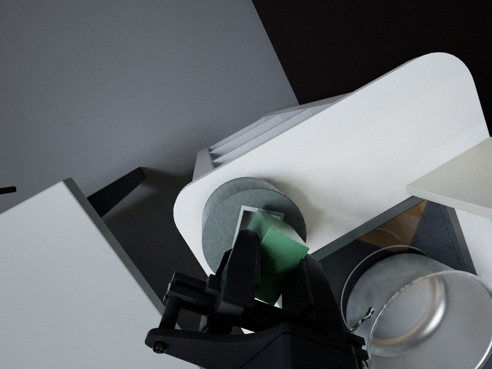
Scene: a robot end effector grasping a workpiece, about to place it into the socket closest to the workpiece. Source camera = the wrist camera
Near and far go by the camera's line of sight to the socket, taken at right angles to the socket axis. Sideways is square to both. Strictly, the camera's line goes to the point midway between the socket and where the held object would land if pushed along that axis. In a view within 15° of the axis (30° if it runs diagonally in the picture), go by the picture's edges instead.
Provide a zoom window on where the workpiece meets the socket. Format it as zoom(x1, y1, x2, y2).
zoom(170, 180, 310, 320)
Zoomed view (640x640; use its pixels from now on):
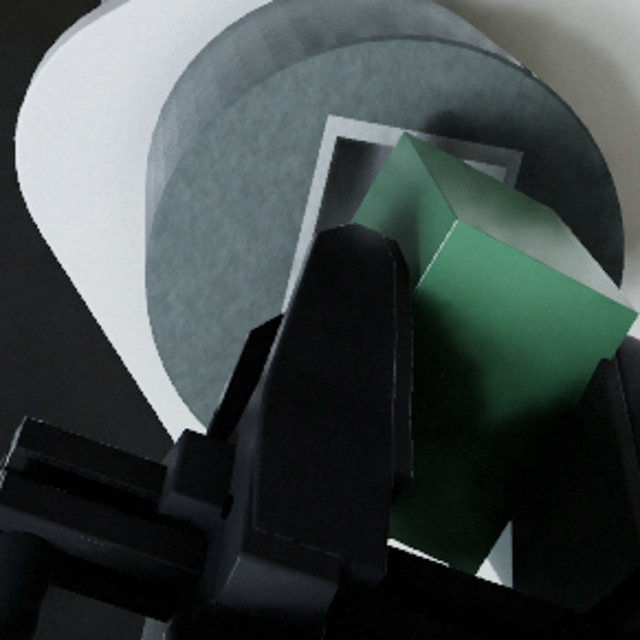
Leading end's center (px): (412, 282)
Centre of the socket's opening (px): (392, 274)
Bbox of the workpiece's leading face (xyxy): [271, 129, 553, 426]
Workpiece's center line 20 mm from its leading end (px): (439, 342)
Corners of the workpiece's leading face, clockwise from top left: (404, 129), (553, 209), (420, 426), (271, 354)
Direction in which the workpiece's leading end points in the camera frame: [-0.12, -0.20, 0.97]
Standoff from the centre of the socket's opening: 0.010 m
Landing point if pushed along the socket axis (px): (399, 256)
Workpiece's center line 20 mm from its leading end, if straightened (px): (443, 341)
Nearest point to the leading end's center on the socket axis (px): (405, 301)
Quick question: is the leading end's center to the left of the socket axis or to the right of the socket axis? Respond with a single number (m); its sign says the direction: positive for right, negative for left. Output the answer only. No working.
0.002
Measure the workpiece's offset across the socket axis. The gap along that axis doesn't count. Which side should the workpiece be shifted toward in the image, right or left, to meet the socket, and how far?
Left, 2 mm
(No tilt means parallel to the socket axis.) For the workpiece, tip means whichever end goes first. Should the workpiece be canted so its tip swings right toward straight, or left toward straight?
Left
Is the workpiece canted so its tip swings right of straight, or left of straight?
Right
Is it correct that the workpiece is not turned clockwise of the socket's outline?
No
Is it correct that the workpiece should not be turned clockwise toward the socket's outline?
Yes
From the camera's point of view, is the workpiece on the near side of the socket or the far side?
The near side.
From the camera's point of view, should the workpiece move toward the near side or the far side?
Toward the far side.
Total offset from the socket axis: 0.003 m
